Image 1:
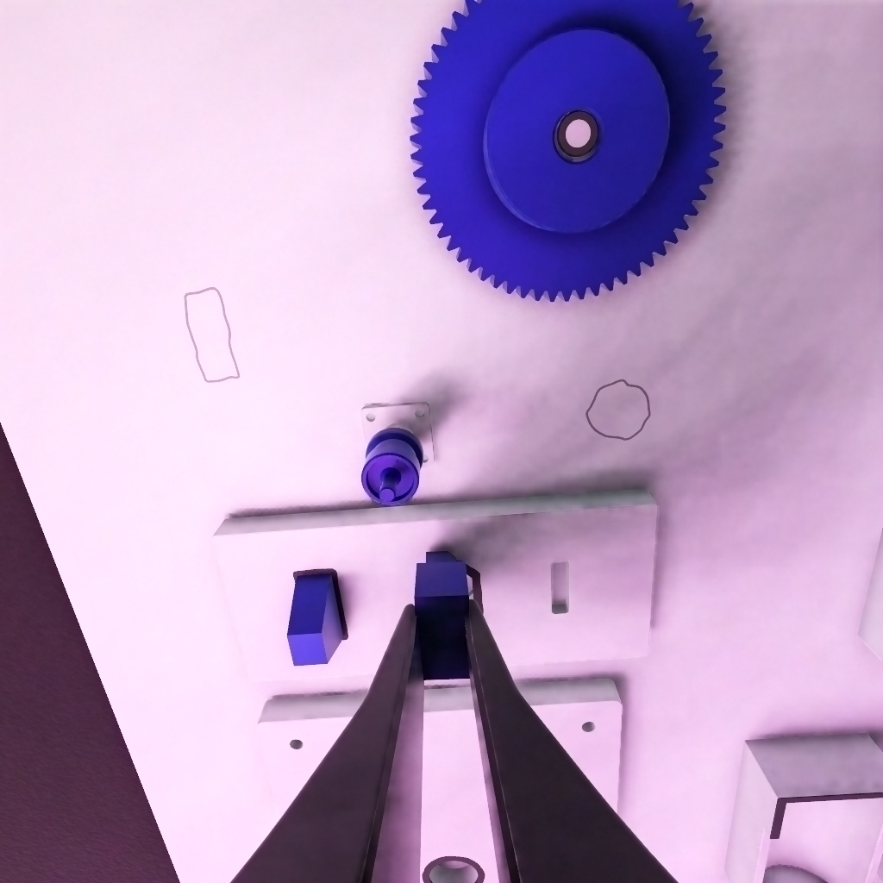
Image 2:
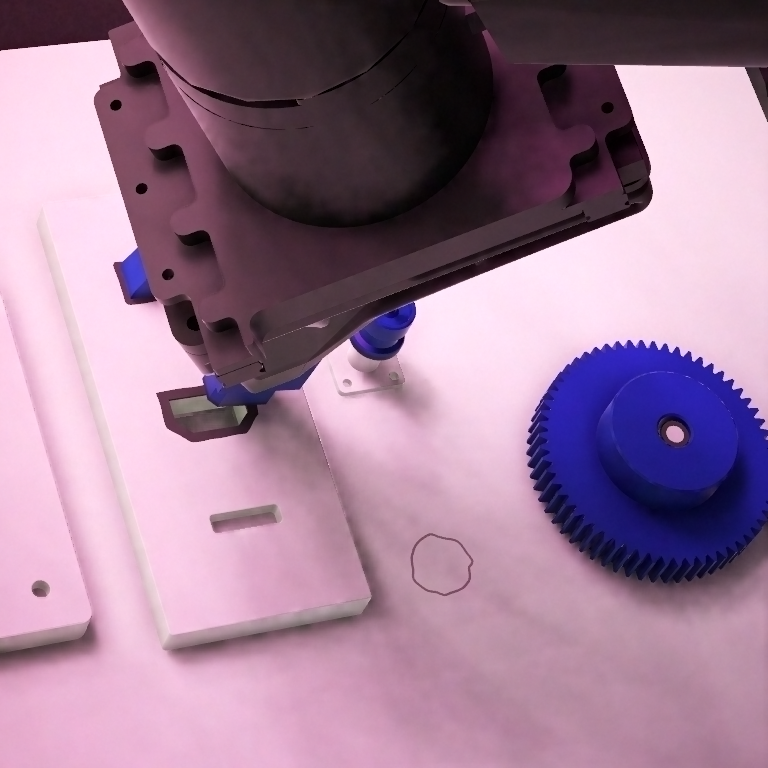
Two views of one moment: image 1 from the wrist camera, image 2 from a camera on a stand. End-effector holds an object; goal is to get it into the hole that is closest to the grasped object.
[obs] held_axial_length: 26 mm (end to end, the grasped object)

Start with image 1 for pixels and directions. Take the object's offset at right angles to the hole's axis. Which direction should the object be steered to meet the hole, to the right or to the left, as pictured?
It should be steered to the right.

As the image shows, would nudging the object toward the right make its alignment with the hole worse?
No

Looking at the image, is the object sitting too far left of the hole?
Yes

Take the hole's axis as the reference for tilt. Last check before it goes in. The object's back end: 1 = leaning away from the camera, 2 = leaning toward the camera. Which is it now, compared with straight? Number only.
2

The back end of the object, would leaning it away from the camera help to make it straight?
Yes

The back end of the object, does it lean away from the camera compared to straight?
No

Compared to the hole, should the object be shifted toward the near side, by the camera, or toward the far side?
Toward the far side, 7.1 mm.
